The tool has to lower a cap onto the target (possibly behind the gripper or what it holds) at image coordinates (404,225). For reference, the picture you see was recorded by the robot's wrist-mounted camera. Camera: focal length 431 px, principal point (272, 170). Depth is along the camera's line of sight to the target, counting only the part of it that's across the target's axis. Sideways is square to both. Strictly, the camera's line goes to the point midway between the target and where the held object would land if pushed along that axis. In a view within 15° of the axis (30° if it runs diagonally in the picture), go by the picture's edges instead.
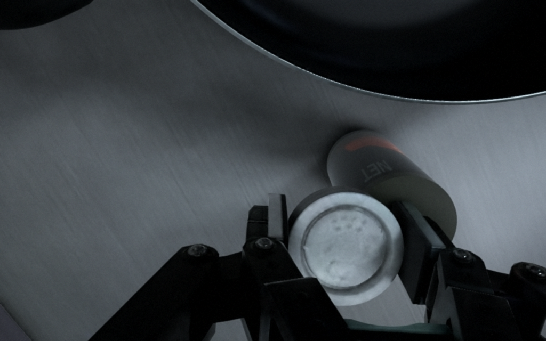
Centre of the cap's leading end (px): (338, 239)
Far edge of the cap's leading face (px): (361, 285)
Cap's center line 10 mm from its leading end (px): (344, 248)
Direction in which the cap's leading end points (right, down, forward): [-0.05, -0.14, 0.99]
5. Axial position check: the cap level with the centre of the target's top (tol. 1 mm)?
No
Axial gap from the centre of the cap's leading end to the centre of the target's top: 8.0 mm
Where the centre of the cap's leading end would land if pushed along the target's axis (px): (335, 230)
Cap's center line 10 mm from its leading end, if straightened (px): (342, 252)
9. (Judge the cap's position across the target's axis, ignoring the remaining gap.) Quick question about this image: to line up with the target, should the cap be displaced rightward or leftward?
It should be displaced rightward.
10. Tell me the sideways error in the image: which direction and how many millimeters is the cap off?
Left, 24.5 mm
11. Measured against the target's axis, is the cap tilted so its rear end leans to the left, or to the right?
Right
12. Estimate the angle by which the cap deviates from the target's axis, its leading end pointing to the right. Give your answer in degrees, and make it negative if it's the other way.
-7.2
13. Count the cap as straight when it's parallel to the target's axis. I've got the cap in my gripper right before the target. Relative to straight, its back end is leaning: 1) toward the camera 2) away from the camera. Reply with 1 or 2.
1
